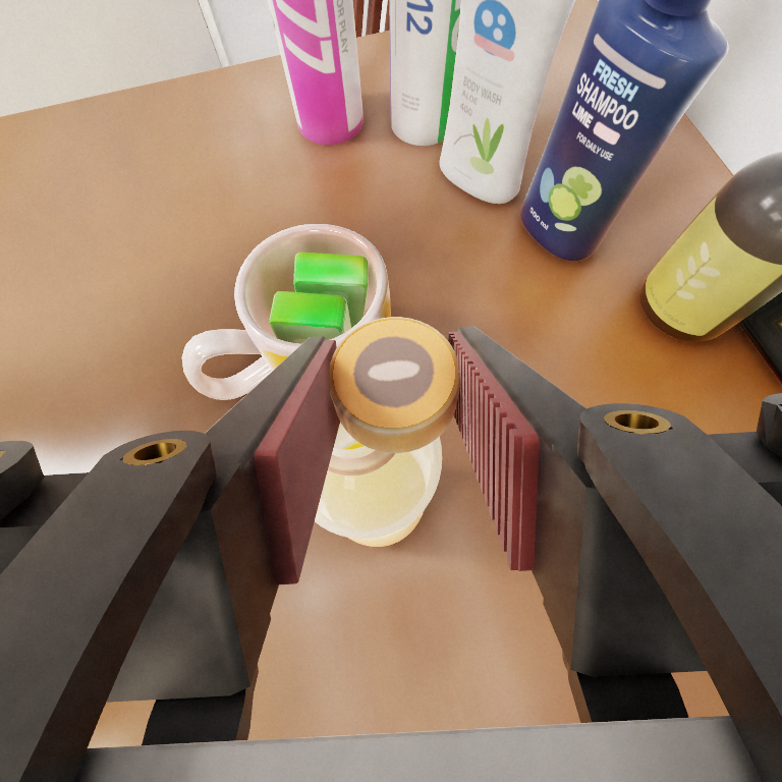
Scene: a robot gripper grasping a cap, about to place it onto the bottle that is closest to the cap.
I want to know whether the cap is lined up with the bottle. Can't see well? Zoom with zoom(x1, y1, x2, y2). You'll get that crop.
zoom(210, 230, 550, 570)
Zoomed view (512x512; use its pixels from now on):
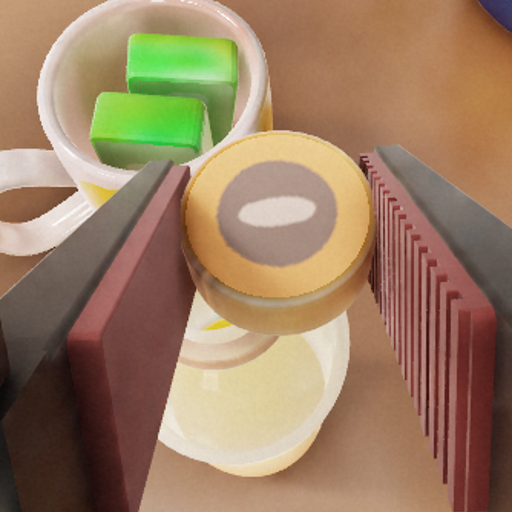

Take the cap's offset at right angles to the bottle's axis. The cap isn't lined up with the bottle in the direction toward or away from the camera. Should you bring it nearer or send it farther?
Farther

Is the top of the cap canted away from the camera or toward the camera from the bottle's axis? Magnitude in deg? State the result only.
Away, 5°

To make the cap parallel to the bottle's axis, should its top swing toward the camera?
Yes

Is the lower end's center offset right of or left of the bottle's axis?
Right
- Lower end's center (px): [279, 247]
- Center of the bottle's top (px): [213, 283]
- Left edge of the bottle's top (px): [135, 297]
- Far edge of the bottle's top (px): [201, 212]
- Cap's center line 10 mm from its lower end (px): [277, 222]
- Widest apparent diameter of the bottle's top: 157 px
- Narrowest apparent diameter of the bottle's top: 145 px
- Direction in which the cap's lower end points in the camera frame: [0.04, 0.43, 0.90]
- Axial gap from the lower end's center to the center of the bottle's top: 25.8 mm
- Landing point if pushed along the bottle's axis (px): [280, 290]
